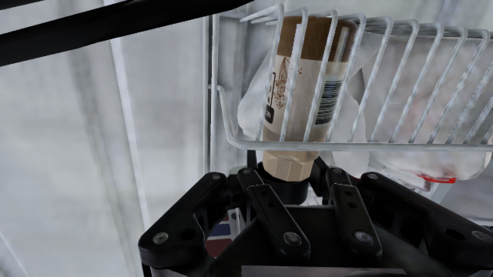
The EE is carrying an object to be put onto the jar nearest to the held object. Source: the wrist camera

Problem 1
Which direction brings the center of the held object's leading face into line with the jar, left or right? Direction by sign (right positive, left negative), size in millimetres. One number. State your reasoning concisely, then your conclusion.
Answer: Leading end at (281, 169), jar at (286, 166)
Gap along the axis ≈ 4.1 mm
Pushed straight on, it lands at (282, 165)
Its miss has a component of 4.3 px left
Scale that way ≈ 1.3 px/mm
Offset = 4.3 / 1.3 = 3.3 mm
Answer: 3.3

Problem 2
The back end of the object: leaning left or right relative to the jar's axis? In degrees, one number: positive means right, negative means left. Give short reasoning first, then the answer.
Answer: Leading end at (281, 169)
20 mm back along its center line: (279, 191)
If it were straight, that would be at (277, 189)
The difference has a component of 3.2 px right
At about 1.22 px/mm, that's 3.2 / 1.22 = 2.6 mm
Its back end leans asin(2.6 / 20) = 7° that way, so its leading end points left
Answer: 7

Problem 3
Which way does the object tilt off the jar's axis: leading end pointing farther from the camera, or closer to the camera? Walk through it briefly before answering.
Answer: Leading end at (281, 169)
20 mm back along its center line: (279, 191)
If it were straight, that would be at (277, 189)
The difference has a component of 1.7 px closer to the camera
At about 0.78 px/mm, that's 1.7 / 0.78 = 2.2 mm
Its back end leans asin(2.2 / 20) = 6° that way, so its leading end points farther from the camera
Answer: Farther
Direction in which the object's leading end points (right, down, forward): [0.00, -0.94, -0.33]
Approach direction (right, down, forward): [0.09, -0.89, -0.45]
